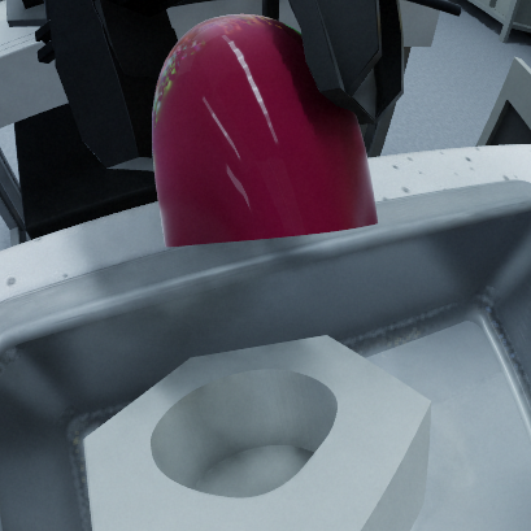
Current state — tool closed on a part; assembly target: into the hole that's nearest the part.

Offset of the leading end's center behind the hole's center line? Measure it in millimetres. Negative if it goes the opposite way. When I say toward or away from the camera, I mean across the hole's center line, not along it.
2.8
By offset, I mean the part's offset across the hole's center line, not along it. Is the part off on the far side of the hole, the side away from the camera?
Yes
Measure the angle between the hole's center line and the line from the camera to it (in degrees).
54 deg
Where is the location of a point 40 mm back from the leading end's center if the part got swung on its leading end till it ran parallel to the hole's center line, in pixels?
(199, 30)
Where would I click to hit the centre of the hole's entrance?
(240, 424)
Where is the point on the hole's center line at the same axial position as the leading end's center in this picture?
(188, 259)
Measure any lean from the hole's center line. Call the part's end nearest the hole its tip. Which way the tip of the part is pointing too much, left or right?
It points too much to the left.
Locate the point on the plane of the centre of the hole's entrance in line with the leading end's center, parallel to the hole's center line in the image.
(308, 399)
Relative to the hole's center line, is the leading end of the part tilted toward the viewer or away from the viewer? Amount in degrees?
Toward, 9 deg
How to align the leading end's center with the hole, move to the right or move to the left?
Left
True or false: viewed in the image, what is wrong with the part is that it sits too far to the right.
True
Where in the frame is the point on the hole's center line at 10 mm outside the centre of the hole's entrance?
(229, 387)
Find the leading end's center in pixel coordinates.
(270, 232)
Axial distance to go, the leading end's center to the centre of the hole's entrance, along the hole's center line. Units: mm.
38.2 mm
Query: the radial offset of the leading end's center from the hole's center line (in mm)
16.5 mm
